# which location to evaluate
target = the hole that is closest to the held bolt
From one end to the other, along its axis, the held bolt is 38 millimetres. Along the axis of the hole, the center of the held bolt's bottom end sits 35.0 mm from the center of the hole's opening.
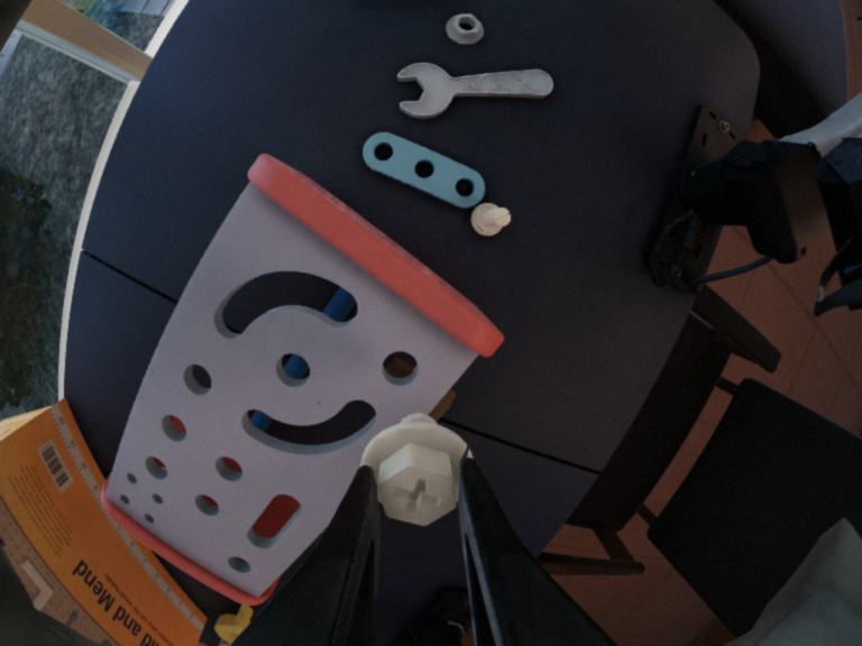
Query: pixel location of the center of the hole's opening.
(400, 368)
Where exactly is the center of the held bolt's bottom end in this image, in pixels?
(417, 427)
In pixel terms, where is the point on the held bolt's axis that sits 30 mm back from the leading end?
(416, 480)
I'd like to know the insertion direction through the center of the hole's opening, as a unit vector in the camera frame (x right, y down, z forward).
[-0.08, -0.22, 0.97]
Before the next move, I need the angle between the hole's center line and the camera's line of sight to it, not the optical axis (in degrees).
20 degrees
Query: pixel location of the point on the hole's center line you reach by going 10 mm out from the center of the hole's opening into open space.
(400, 377)
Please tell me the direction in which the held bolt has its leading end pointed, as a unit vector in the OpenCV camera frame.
[-0.02, -0.25, 0.97]
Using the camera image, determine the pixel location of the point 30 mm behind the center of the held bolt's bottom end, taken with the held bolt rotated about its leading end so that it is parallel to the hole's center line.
(422, 477)
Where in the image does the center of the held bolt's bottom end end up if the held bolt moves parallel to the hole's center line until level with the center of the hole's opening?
(413, 389)
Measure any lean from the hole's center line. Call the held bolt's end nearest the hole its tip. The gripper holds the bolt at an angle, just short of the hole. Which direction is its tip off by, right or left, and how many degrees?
Right, 3 degrees
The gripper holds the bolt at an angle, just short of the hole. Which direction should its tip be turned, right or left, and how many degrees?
Left, 3 degrees
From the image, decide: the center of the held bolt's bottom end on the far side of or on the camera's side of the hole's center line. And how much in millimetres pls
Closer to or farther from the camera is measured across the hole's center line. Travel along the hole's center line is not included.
far side, 10 mm
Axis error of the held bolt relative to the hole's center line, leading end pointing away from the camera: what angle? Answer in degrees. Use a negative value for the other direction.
-1
